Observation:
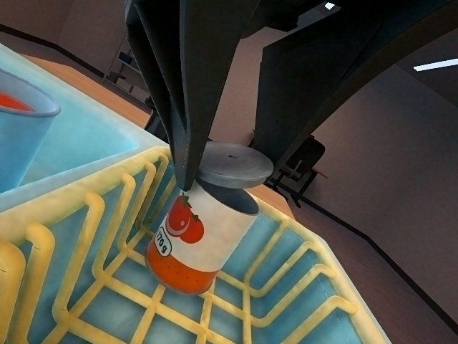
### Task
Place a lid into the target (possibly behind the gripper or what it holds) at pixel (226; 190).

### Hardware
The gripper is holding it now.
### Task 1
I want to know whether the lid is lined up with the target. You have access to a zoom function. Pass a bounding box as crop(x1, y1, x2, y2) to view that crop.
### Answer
crop(160, 70, 340, 250)
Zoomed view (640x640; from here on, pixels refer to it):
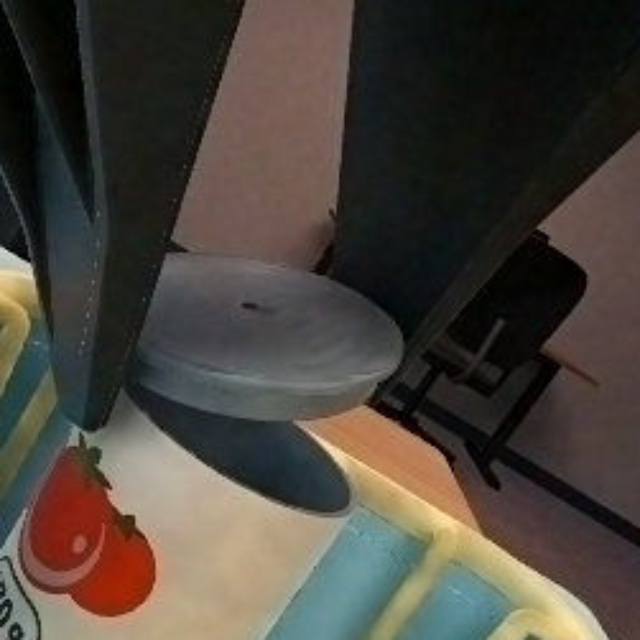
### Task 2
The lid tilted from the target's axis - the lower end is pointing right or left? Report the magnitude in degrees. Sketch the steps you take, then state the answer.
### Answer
Lower end at (241, 351)
10 mm back along its center line: (252, 290)
If it were straight, that would be at (276, 295)
The difference has a component of 22.7 px left
At about 6.85 px/mm, that's 22.7 / 6.85 = 3.3 mm
Its upper end leans asin(3.3 / 10) = 19° that way, so its lower end points right
So: Right, 19°
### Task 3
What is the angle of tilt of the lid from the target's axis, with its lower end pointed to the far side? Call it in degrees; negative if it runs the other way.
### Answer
14
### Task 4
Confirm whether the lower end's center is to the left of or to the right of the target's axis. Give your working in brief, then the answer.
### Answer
Lower end at (241, 351), target at (237, 427)
Gap along the axis ≈ 11.7 mm
Pushed straight in, it lands at (201, 414)
Its miss has a component of 37.0 px left
Scale that way ≈ 6.45 px/mm
Offset = 37.0 / 6.45 = 5.7 mm
So: Left
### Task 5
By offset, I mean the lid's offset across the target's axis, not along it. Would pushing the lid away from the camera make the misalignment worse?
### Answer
No
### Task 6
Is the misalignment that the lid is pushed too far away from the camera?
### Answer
No
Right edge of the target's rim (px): (350, 500)
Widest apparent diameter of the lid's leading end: 278 px
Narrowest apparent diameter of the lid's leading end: 117 px
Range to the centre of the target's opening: 14.0 cm
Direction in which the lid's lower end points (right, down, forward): [-0.17, 0.89, 0.43]
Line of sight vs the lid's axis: 65°
